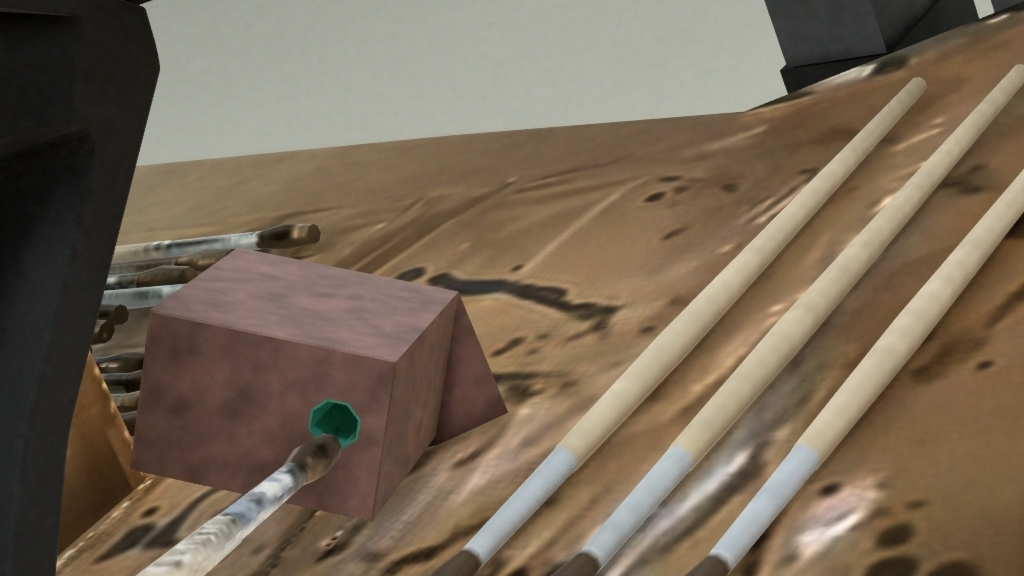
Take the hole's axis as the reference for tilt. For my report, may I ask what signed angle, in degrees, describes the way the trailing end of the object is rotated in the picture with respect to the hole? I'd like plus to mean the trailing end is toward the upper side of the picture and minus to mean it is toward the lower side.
+2°

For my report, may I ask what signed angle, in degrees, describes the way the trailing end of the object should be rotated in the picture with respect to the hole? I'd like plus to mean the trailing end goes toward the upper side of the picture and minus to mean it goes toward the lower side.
-2°

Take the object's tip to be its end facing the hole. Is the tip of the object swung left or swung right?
It's swung right.

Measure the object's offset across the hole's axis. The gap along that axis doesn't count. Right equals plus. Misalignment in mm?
1.5 mm

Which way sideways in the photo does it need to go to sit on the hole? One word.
left

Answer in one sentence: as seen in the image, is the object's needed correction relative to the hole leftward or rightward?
Its needed correction is leftward.
